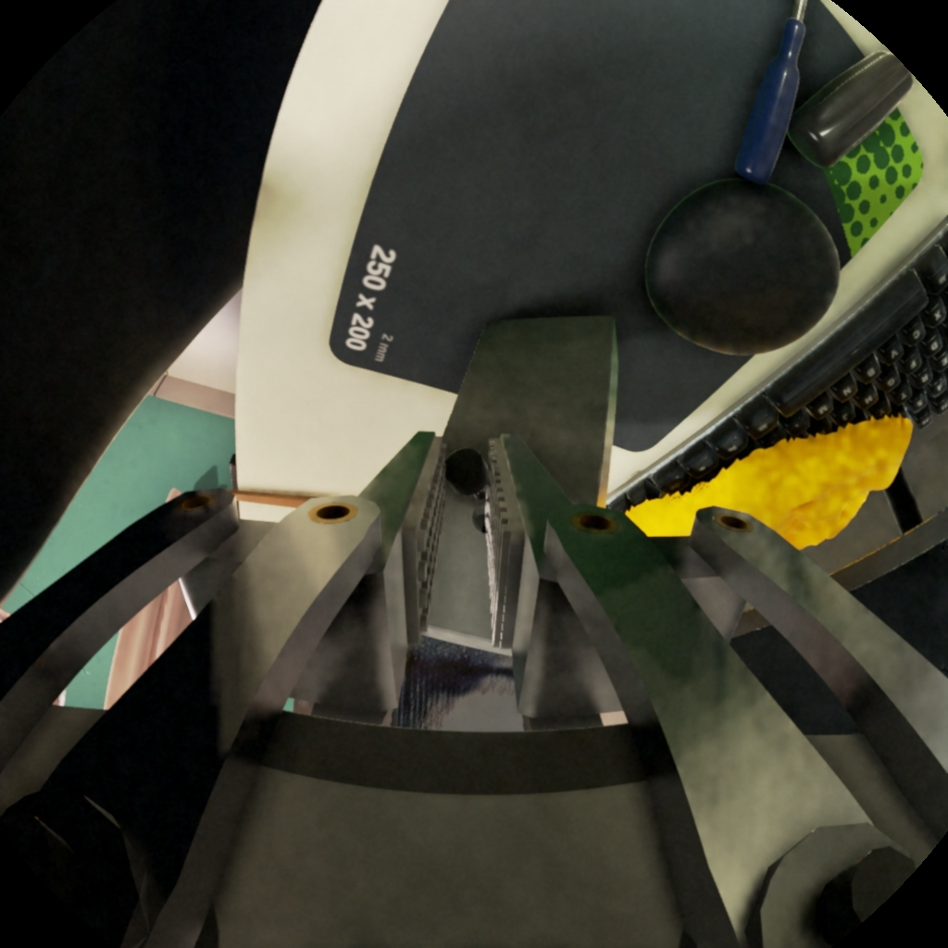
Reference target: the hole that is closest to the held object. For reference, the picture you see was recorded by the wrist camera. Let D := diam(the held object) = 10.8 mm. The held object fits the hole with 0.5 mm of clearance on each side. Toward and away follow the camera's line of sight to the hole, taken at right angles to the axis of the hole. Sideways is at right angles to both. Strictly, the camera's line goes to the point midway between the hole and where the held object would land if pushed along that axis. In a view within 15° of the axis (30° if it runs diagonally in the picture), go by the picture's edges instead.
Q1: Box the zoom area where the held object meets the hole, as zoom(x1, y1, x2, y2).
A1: zoom(420, 440, 520, 540)
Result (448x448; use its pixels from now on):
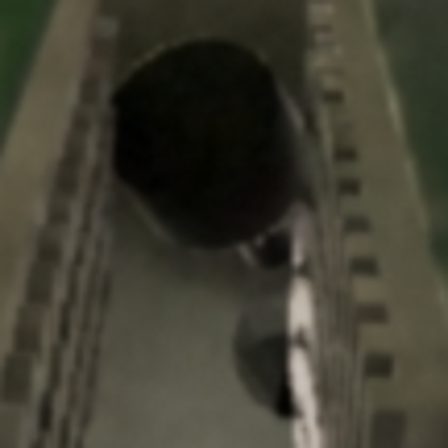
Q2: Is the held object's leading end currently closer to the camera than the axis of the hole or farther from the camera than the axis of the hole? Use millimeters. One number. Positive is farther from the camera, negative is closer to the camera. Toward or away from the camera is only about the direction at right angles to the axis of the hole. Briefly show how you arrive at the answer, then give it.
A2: Leading end at (273, 250), hole at (320, 337)
Gap along the axis ≈ 4.1 mm
Pushed straight in, it lands at (291, 281)
Its miss has a component of 63.0 px farther from the camera
Scale that way ≈ 13.04 px/mm
Offset = 63.0 / 13.04 = 4.8 mm
Answer: 4.8
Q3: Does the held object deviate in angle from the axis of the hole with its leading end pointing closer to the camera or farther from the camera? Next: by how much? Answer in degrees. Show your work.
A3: If it were straight, the held object would be seen about 35° from end-on
It's seen about 36° from end-on
Its tail end leans 36 - 35 = 1° farther from the camera, so its leading end points closer to the camera
Answer: closer, 1 degree
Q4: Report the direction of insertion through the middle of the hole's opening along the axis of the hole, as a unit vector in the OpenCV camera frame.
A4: [0.30, 0.53, 0.79]
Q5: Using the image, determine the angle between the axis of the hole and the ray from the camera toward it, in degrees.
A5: 32 degrees
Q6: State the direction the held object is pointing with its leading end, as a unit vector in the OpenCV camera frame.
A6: [0.32, 0.54, 0.78]
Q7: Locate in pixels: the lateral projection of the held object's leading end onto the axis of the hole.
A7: (303, 307)
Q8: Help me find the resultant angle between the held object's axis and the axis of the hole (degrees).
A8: 1 degree
